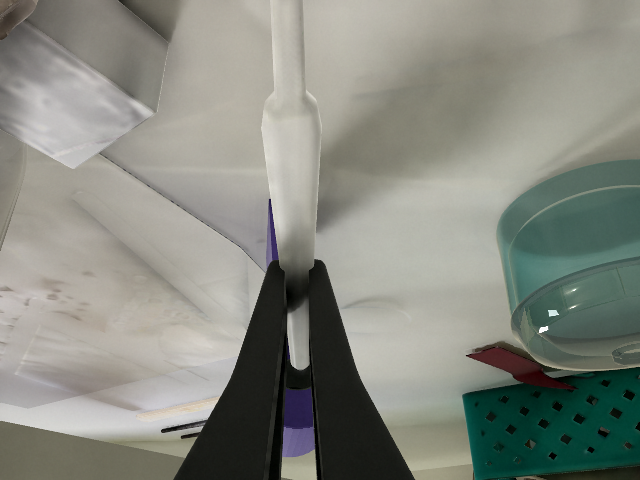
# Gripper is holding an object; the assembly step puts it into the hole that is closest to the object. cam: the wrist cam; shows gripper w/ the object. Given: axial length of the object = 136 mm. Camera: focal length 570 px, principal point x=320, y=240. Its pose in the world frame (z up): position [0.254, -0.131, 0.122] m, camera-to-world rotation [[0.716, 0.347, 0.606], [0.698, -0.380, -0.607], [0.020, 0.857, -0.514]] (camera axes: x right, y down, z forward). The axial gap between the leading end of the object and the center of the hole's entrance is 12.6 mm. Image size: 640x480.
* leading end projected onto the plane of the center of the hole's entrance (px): x=297, y=379

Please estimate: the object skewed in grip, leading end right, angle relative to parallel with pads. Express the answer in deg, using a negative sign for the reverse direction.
0
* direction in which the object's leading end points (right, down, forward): [-0.01, 0.62, 0.79]

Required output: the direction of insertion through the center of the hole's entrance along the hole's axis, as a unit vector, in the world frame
[0.62, -0.78, 0.00]

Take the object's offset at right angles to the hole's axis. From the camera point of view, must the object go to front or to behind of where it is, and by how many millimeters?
To behind, 1.7 mm

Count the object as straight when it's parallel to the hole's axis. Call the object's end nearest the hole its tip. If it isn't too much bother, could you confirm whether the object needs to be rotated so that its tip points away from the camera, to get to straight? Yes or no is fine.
Yes
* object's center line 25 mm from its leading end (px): x=299, y=323

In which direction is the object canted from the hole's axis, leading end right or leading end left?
right
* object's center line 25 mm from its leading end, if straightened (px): x=308, y=334

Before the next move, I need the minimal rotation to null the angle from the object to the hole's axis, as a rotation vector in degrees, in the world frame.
[6, 4, -5]
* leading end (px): x=300, y=366
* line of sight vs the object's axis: 26°
